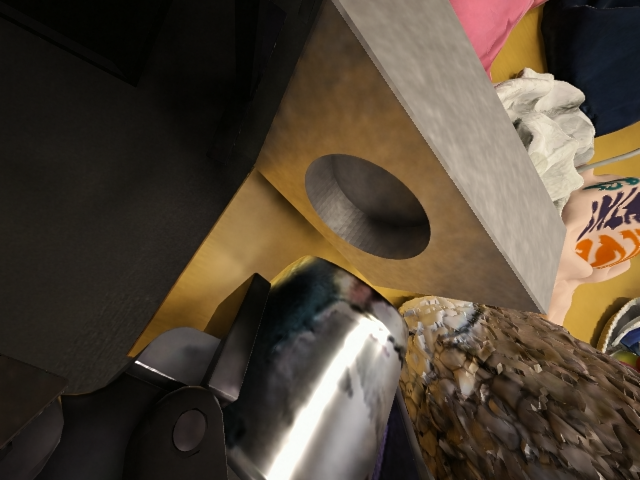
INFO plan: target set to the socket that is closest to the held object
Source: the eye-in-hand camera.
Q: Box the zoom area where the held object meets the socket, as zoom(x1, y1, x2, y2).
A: zoom(170, 100, 550, 480)
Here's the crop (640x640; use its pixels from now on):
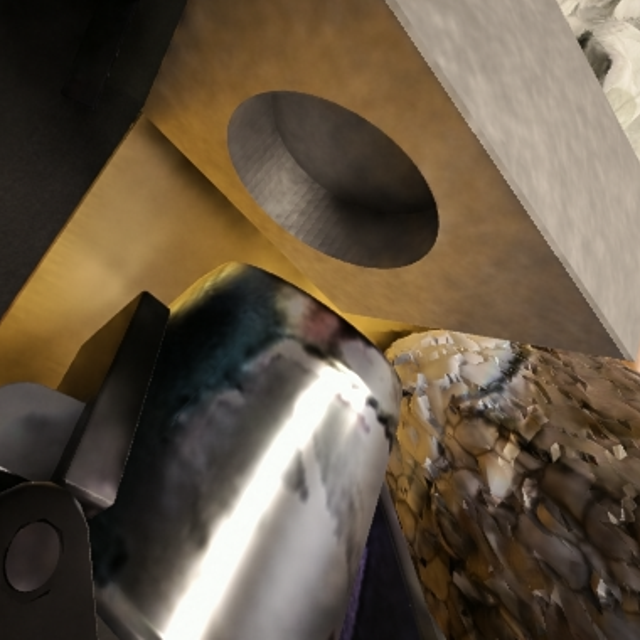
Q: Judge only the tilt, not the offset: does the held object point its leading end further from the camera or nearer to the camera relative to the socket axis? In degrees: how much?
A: 1 deg nearer
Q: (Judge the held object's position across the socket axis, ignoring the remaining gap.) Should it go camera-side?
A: Yes.
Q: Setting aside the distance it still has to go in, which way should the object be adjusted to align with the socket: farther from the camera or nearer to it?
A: Nearer
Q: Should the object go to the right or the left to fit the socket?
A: It should go to the left.
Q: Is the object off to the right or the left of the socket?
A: It's off to the right.
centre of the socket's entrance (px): (317, 194)
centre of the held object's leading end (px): (304, 324)
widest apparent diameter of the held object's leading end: 216 px
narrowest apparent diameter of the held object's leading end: 49 px
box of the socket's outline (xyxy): [227, 90, 438, 268]
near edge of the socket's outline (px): (357, 114)
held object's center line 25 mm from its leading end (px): (252, 403)
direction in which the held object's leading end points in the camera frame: [0.59, -0.74, 0.33]
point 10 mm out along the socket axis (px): (300, 218)
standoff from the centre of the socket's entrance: 0.033 m
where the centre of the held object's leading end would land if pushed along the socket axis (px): (360, 238)
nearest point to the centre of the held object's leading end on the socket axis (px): (254, 278)
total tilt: 1 deg
